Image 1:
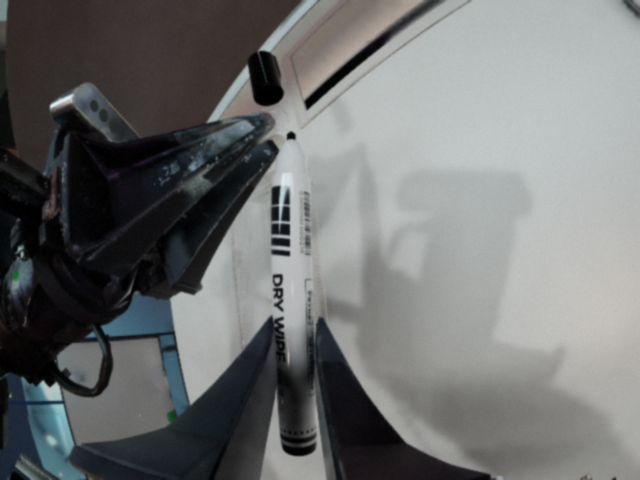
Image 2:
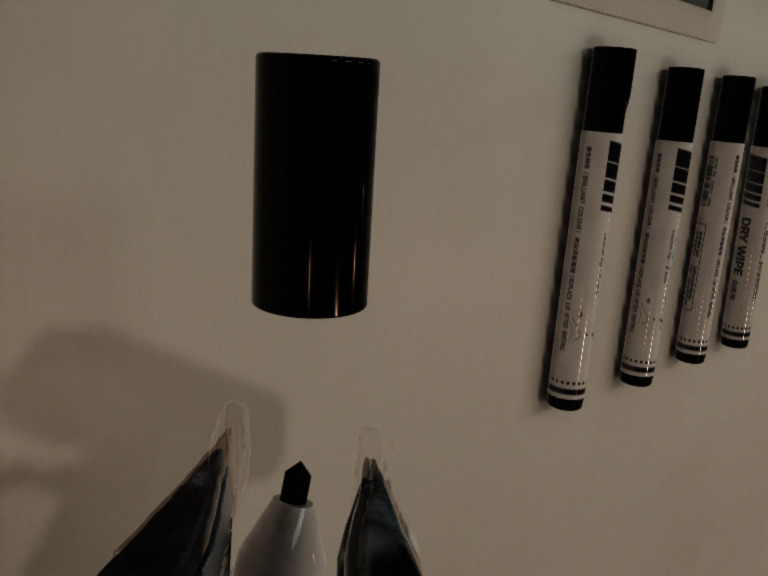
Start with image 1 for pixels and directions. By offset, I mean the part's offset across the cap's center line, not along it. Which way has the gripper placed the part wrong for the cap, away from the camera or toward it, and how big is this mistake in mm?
Away from the camera, 1 mm.
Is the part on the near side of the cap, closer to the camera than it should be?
No
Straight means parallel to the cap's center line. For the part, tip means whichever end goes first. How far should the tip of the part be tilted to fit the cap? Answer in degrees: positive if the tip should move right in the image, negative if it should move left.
-13°
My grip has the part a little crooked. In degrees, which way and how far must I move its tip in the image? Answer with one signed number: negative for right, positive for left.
13°
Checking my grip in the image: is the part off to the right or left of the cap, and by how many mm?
Right, 6 mm
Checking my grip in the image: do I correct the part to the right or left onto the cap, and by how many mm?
Left, 6 mm
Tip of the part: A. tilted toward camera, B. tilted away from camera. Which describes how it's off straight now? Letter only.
A
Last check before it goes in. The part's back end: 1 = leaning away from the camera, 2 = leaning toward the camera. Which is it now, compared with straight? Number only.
1
